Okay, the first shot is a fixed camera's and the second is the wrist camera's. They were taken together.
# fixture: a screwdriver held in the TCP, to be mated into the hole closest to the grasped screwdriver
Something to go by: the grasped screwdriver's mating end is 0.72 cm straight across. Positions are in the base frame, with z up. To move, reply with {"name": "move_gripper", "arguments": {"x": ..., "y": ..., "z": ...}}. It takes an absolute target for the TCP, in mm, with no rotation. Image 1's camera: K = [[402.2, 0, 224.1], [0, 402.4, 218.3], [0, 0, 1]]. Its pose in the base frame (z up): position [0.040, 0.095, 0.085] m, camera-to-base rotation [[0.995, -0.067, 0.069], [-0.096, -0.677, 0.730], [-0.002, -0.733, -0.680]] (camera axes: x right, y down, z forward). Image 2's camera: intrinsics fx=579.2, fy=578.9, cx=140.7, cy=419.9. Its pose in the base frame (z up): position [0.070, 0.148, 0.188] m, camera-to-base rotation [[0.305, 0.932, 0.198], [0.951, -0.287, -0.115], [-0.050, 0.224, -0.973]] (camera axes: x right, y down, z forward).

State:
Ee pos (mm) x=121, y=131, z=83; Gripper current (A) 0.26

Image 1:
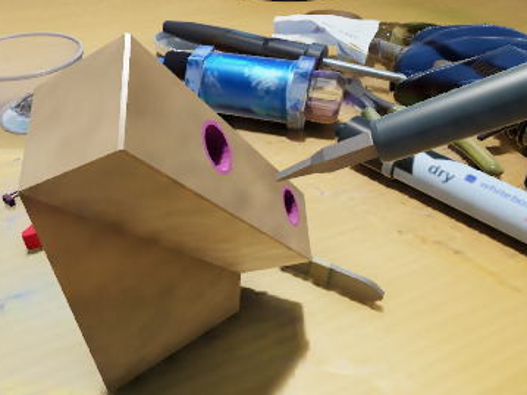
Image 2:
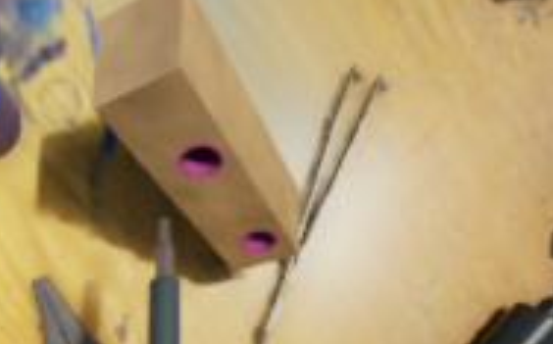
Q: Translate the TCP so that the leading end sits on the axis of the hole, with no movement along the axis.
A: {"name": "move_gripper", "arguments": {"x": 121, "y": 140, "z": 88}}
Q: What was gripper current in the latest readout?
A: 0.26 A
